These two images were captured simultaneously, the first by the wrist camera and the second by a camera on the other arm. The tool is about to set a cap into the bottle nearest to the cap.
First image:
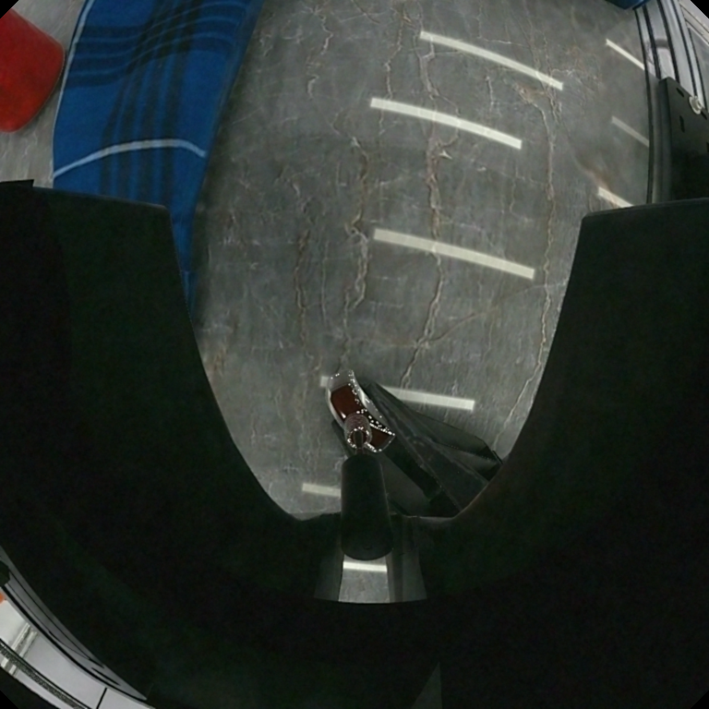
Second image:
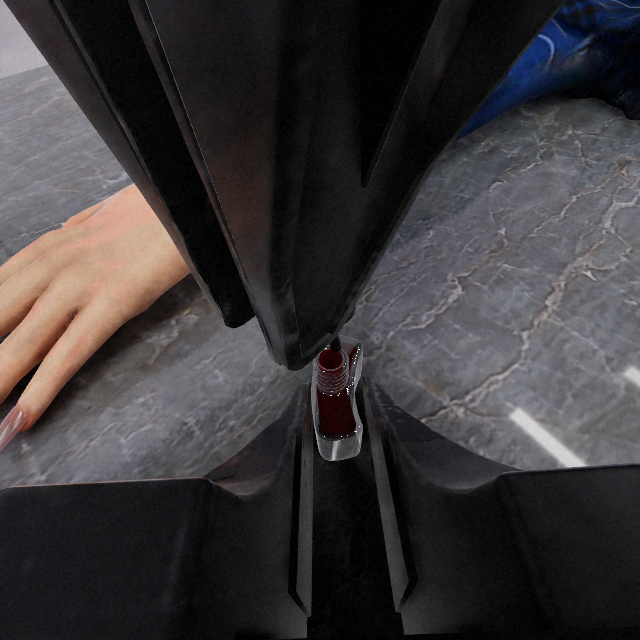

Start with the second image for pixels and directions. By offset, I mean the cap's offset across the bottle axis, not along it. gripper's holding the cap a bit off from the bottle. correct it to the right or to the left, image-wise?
to the left
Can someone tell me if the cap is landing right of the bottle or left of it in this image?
It's landing right of it.
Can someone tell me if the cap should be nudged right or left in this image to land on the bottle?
It should be nudged left.
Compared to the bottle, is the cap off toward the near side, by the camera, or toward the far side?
Toward the far side, 2.5 mm.
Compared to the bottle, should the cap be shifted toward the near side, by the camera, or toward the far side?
Toward the near side, 2.5 mm.
